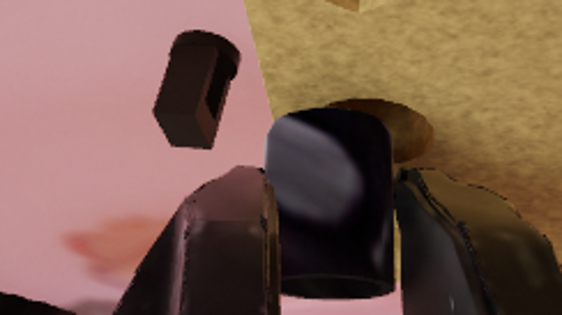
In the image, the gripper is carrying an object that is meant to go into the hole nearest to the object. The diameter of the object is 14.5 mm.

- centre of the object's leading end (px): [328, 116]
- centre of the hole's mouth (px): [370, 133]
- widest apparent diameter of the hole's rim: 128 px
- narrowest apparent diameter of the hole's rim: 67 px
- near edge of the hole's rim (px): [374, 98]
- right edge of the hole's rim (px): [434, 139]
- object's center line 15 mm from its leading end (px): [327, 242]
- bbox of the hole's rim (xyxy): [306, 98, 434, 165]
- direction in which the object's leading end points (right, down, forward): [0.04, -0.92, 0.38]
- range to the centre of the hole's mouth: 11.4 cm
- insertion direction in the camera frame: [0.15, -0.82, 0.55]
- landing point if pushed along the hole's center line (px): [329, 107]
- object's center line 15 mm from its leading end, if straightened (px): [315, 232]
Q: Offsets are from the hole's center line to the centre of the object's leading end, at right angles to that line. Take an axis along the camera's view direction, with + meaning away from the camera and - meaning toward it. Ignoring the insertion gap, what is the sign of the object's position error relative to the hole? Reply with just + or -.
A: -
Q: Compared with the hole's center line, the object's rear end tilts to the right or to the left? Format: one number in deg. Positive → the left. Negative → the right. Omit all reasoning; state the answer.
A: -5
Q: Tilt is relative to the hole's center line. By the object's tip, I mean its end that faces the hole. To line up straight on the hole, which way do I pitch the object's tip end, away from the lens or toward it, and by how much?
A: Away from the lens, 12°
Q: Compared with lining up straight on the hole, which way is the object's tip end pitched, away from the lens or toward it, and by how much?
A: Toward the lens, 12°
